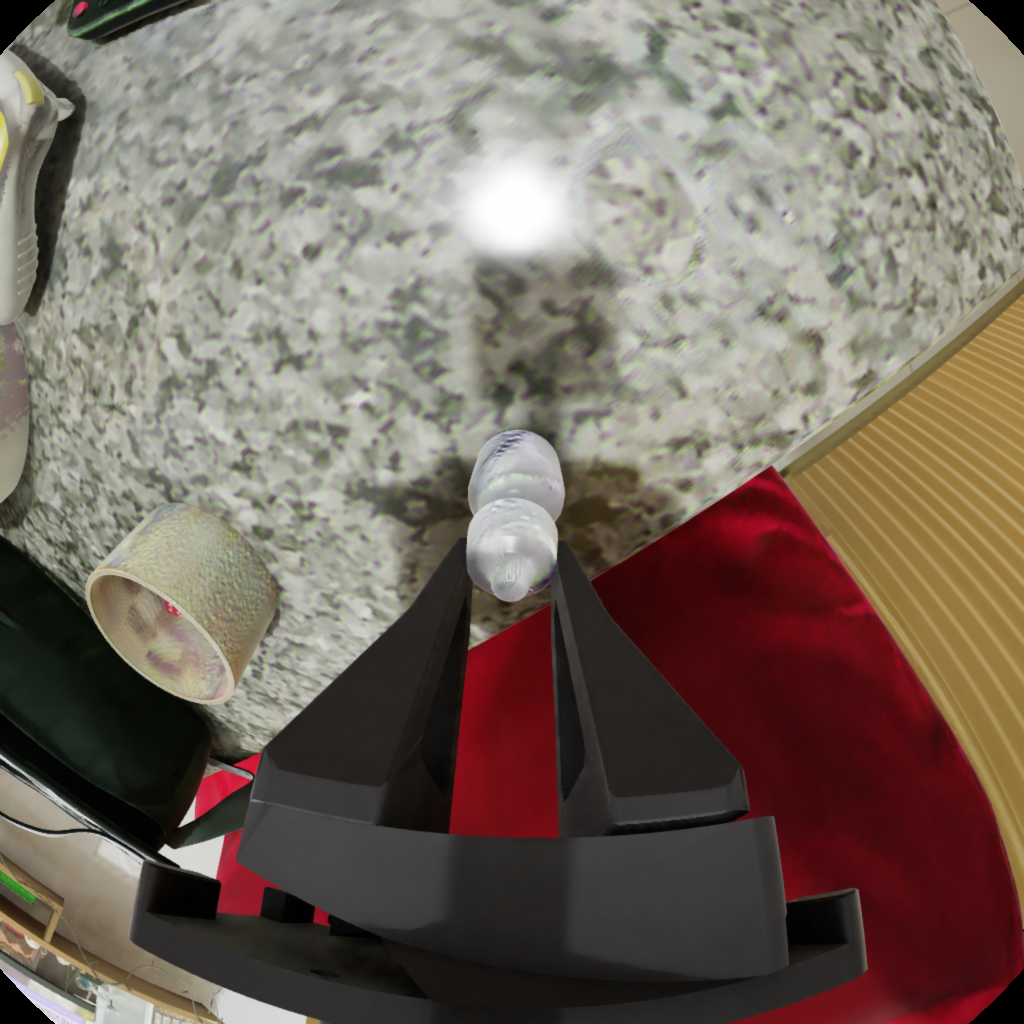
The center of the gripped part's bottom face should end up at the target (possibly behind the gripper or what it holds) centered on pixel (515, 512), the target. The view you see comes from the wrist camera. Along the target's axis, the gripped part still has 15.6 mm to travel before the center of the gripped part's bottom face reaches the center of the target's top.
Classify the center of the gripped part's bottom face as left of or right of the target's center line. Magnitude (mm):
left, 0.3 mm

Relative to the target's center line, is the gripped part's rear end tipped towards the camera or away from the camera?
away

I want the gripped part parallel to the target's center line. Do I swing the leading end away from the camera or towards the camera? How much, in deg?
away, 3°

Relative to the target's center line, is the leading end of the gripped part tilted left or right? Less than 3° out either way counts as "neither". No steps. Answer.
neither

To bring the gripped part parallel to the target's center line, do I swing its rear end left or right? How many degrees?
0°

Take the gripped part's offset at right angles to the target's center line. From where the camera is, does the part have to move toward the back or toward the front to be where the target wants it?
back

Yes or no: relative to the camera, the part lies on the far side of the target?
No

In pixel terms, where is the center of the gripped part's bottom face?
(512, 533)

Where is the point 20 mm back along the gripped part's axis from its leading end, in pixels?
(510, 588)

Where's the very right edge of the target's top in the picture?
(545, 514)

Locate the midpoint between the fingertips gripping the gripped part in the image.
(512, 554)

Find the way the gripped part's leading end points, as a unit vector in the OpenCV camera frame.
[0.03, -0.58, 0.81]

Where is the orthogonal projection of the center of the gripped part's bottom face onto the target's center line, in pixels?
(513, 544)

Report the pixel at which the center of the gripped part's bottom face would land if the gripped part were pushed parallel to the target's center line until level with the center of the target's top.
(514, 501)
